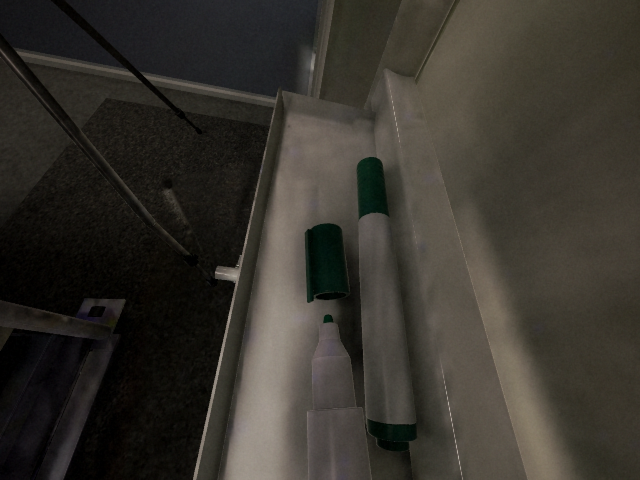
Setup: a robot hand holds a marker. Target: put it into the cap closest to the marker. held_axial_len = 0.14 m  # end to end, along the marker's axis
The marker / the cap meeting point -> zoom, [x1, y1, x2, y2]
[260, 230, 410, 380]
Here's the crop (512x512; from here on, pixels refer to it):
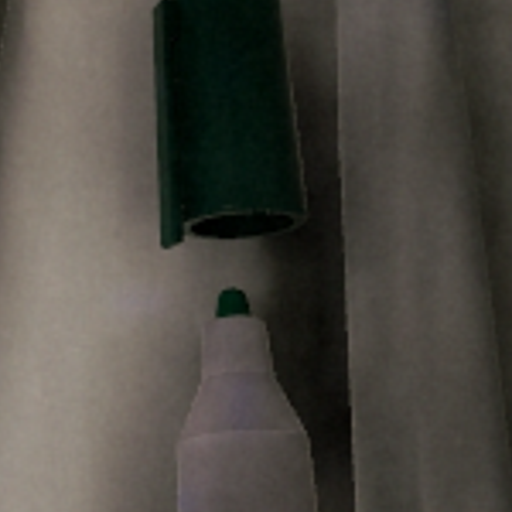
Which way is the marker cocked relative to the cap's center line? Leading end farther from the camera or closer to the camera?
Farther
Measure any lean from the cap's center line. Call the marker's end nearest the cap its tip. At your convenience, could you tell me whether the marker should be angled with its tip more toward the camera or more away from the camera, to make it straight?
Toward
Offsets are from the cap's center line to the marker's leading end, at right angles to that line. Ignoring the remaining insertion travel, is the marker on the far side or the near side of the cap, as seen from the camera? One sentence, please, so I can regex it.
It is on the near side.
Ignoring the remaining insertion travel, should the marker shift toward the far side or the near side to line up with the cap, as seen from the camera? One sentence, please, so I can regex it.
It should shift toward the far side.
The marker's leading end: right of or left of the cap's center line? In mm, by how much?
Left, 1.9 mm
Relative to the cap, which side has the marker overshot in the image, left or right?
Left
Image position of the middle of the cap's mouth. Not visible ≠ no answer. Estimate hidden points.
(242, 225)
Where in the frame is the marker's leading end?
(231, 289)
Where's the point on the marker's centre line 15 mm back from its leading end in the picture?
(241, 432)
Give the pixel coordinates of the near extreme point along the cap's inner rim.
(241, 213)
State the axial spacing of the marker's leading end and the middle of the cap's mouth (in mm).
9.2 mm
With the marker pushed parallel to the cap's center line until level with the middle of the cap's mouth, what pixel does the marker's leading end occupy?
(225, 211)
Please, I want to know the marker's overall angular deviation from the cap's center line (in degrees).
11°
